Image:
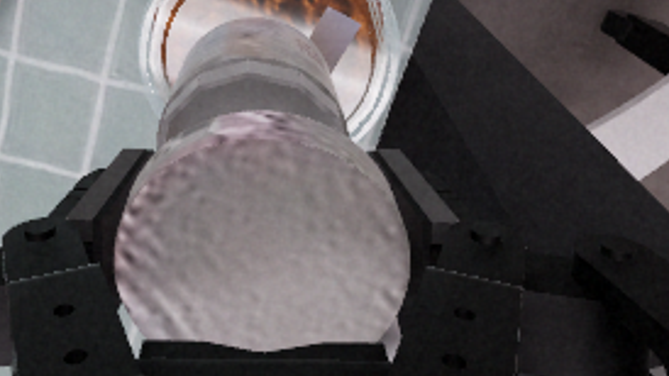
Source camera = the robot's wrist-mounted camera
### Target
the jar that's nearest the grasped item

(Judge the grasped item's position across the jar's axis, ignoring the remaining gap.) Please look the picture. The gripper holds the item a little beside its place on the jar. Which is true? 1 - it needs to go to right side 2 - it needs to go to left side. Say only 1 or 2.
2
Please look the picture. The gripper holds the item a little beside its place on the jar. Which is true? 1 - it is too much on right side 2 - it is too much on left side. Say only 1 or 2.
1
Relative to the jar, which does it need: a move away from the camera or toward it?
away
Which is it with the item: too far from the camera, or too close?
Too close to the camera, 2.9 mm.
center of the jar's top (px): (252, 164)
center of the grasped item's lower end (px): (260, 235)
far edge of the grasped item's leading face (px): (258, 346)
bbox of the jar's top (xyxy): [155, 73, 350, 246]
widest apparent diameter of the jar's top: 195 px
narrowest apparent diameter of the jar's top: 172 px
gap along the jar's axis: 32.0 mm
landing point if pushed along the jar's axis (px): (261, 154)
